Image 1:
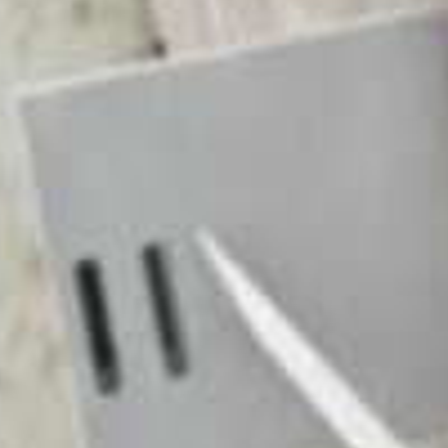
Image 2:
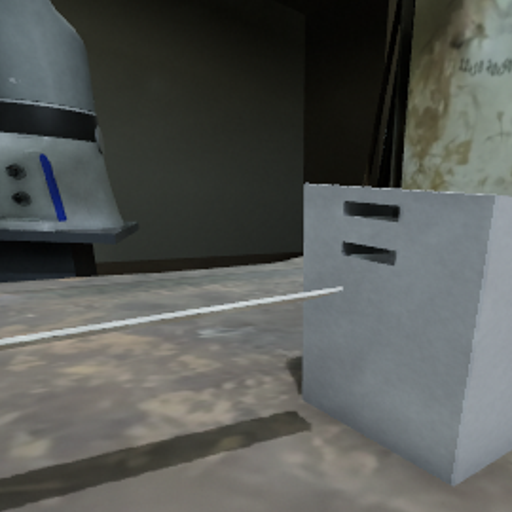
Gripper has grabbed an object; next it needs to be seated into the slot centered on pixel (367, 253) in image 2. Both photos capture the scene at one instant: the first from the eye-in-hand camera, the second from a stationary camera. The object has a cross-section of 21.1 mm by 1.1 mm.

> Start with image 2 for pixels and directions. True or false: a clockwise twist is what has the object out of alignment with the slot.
False

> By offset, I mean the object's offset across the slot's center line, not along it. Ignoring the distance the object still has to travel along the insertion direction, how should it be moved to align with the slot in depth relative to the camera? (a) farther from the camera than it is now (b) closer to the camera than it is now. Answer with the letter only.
a

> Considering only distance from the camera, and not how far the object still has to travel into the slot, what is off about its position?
It is too close to the camera

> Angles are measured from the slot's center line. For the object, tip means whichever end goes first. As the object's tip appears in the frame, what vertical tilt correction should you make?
Tip tilted down

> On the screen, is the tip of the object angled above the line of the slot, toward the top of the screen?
Yes

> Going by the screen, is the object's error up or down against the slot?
The error is down on the screen.

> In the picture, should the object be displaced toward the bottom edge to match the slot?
No

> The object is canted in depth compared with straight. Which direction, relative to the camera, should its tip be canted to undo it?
Away from the camera

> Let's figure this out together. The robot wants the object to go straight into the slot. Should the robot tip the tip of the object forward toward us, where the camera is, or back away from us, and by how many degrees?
Back away from us, 11 degrees.

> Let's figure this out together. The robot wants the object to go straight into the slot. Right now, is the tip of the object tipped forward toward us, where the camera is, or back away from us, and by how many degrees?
Forward toward us, 11 degrees.
